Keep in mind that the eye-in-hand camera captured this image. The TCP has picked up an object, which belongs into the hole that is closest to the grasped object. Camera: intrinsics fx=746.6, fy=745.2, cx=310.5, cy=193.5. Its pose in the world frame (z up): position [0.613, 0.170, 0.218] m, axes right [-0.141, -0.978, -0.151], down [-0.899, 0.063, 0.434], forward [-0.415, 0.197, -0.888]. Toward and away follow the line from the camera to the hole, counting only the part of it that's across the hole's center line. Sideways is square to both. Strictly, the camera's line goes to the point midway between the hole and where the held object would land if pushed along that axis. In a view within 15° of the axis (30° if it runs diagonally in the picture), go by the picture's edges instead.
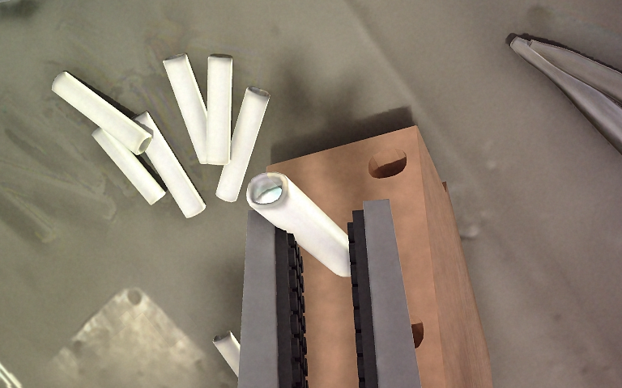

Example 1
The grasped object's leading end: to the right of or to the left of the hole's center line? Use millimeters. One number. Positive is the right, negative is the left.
-0.6
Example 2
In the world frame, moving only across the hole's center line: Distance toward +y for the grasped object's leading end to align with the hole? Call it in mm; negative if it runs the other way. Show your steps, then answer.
Move to the right ≈ 0.6 mm, along [0.38, -0.85, -0.37]
Move away from the viewer ≈ -4.0 mm, along [0.30, 0.49, -0.82]
y: 0.6 × -0.85 + -4.0 × 0.49 = -2.5 mm
Answer: -2.5
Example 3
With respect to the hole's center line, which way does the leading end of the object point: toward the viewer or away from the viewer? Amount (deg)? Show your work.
If it were straight, the object would be seen about 38° from end-on
It's seen about 26° from end-on
Its back end leans 38 - 26 = 12° toward the viewer, so its leading end points away from the viewer
Answer: Away, 12 deg
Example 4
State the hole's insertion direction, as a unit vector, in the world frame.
[-0.88, -0.20, -0.44]
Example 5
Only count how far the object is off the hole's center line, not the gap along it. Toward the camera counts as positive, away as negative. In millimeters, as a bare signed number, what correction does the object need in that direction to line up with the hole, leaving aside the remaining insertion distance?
4.0
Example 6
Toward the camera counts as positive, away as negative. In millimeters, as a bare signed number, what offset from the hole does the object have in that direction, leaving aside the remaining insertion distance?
-4.0
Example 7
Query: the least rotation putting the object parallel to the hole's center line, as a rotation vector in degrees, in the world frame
[-3, 14, 0]
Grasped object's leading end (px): (349, 262)
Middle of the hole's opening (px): (400, 333)
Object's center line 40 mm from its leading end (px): (267, 190)
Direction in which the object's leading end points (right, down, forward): [0.37, 0.37, 0.85]
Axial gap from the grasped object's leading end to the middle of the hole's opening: 26.7 mm
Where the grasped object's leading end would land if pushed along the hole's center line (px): (390, 322)
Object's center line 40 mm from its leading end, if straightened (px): (266, 138)
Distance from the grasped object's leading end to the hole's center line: 4.0 mm
